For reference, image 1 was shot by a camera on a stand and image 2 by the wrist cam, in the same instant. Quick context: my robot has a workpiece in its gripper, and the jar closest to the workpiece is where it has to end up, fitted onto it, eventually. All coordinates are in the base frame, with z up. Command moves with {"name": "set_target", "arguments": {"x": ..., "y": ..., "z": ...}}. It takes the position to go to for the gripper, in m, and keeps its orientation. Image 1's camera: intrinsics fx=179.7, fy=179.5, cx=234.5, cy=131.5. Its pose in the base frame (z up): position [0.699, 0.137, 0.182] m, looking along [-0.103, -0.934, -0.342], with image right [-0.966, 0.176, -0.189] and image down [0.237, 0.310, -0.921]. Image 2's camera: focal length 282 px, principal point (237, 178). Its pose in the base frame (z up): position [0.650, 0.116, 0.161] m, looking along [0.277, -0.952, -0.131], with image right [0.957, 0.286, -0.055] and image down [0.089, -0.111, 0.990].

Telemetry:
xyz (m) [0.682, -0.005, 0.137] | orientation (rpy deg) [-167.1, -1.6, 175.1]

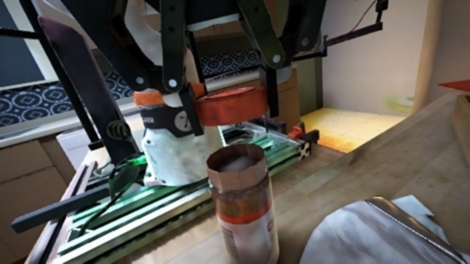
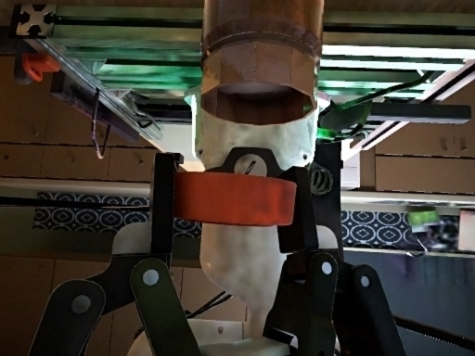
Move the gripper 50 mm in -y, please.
{"name": "set_target", "arguments": {"x": 0.682, "y": -0.055, "z": 0.137}}
